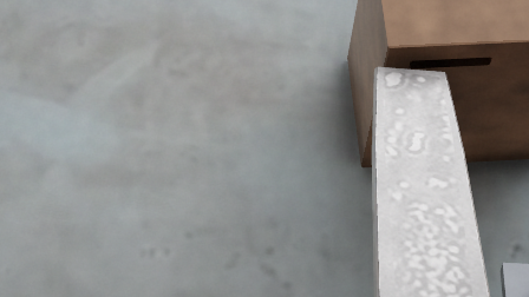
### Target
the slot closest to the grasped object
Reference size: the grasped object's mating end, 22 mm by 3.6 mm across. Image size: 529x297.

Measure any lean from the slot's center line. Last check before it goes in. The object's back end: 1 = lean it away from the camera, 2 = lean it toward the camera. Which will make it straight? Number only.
1
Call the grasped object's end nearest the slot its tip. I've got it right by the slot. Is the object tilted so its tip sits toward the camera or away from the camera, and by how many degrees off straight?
Tip away from the camera, 18°
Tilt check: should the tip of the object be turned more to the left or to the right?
left
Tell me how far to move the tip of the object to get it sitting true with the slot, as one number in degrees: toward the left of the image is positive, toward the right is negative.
2°
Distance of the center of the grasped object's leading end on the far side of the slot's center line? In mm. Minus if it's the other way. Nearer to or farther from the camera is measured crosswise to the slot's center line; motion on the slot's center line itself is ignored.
-3.8
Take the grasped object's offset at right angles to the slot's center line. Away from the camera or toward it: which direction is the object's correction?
Away from the camera.
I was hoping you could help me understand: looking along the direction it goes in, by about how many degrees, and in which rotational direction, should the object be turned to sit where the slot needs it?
4° counterclockwise
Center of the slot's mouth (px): [450, 63]
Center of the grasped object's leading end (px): [410, 73]
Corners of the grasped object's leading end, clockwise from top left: [374, 66], [447, 71], [445, 80], [373, 74]
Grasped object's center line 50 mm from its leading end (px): [424, 209]
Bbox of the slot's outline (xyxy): [408, 57, 492, 68]
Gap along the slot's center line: 3.4 mm
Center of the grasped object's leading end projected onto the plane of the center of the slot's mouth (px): [408, 62]
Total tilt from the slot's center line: 18°
